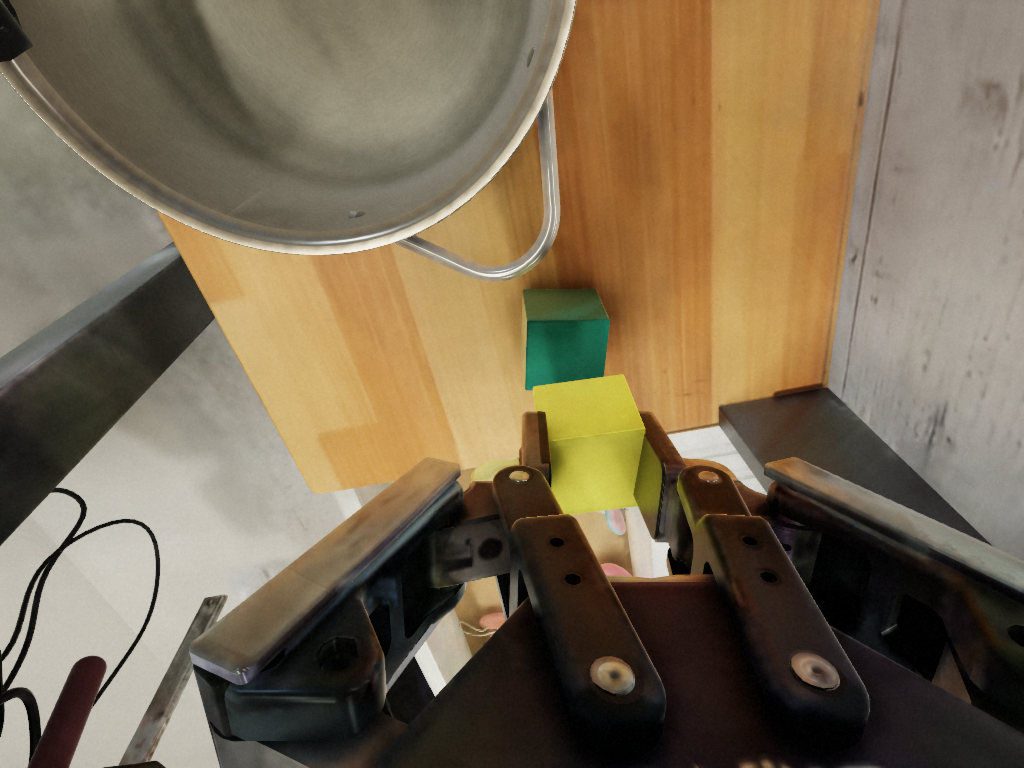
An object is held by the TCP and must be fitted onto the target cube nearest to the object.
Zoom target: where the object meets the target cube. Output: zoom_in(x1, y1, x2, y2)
zoom_in(460, 280, 720, 540)
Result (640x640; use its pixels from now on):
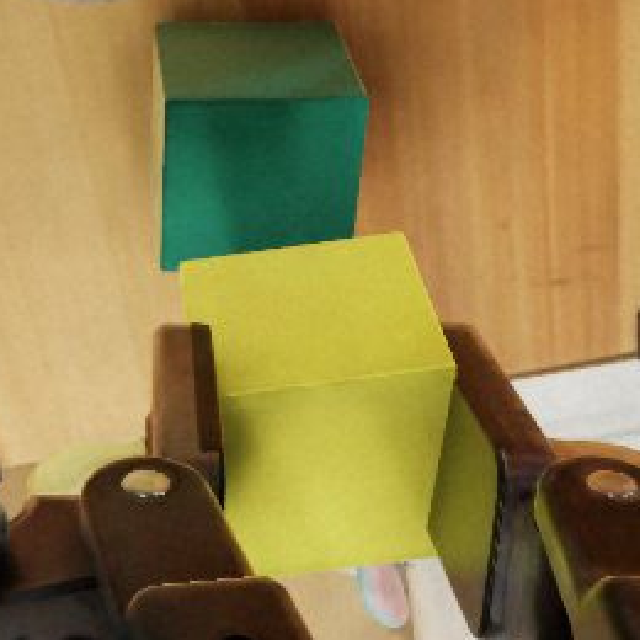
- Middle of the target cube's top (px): [261, 189]
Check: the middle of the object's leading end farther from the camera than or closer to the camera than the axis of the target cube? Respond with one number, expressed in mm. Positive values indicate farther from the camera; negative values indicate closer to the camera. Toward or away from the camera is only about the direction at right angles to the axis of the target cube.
7.6
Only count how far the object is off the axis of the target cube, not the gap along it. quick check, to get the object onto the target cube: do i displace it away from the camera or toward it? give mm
toward the camera, 7.6 mm
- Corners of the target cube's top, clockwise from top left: [164, 99], [372, 97], [351, 272], [159, 275]
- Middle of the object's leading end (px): [298, 335]
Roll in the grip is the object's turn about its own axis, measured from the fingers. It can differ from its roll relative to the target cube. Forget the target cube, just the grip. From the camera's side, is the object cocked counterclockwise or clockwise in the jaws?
counterclockwise
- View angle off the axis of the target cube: 30.5°
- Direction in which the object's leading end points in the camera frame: [-0.03, -0.53, 0.85]
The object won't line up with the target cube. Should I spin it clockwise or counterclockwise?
Spin it 8.7° clockwise.
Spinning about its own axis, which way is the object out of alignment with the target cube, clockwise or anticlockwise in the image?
It's out anticlockwise.
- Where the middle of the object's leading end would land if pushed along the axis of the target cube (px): [272, 231]
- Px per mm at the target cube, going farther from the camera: 5.9
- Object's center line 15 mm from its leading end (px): [315, 405]
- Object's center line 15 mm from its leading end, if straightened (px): [316, 406]
